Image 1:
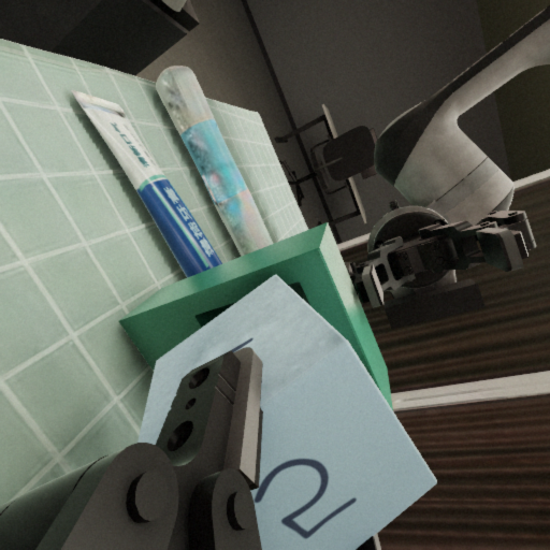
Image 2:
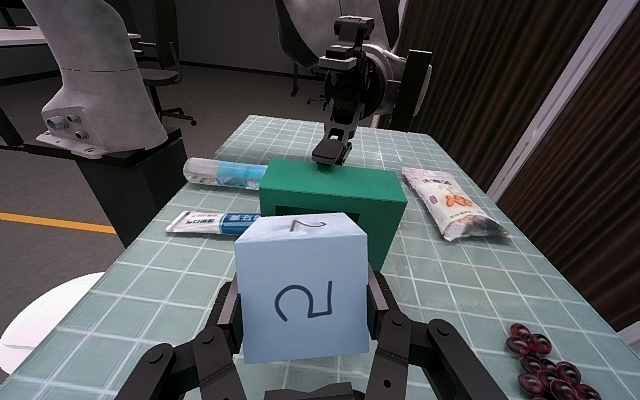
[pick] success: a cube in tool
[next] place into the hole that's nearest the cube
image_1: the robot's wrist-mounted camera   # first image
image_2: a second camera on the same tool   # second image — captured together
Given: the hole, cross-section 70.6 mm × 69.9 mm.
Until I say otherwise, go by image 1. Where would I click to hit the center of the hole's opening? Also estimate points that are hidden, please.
x=269, y=349
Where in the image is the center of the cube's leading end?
x=257, y=365
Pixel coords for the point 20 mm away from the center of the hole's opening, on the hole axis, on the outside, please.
x=259, y=373
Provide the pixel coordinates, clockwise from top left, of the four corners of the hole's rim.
x=194, y=315, x=299, y=281, x=347, y=385, x=246, y=402
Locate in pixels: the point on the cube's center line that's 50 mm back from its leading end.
x=286, y=441
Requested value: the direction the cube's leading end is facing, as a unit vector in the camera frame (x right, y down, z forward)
[-0.26, -0.25, 0.93]
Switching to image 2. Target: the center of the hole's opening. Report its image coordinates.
x=314, y=238
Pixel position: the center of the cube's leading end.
x=304, y=255
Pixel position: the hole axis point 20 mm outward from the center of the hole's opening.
x=313, y=256
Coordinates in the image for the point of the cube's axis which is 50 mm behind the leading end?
x=304, y=283
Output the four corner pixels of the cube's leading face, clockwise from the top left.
x=258, y=217, x=344, y=212, x=346, y=291, x=264, y=297
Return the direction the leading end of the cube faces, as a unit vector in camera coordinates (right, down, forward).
[-0.07, -0.11, 0.99]
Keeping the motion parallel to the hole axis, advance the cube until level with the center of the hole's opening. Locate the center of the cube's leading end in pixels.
x=306, y=235
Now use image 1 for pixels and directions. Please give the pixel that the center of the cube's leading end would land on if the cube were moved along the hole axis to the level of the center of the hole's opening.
x=268, y=338
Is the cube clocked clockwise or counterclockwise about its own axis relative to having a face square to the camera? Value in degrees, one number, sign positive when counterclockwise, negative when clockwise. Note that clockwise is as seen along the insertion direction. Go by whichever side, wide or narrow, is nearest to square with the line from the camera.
16
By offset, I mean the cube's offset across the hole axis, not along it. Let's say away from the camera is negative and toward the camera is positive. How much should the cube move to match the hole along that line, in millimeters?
-7.7 mm
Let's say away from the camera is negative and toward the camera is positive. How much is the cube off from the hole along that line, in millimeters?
+7.7 mm
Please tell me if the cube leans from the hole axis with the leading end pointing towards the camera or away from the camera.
away
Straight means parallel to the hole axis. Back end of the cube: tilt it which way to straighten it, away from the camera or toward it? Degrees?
Away from the camera, 20°
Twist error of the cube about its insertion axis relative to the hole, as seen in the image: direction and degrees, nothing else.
counterclockwise 7°
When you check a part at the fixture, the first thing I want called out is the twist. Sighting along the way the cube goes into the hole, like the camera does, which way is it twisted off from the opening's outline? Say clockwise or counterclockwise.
counterclockwise
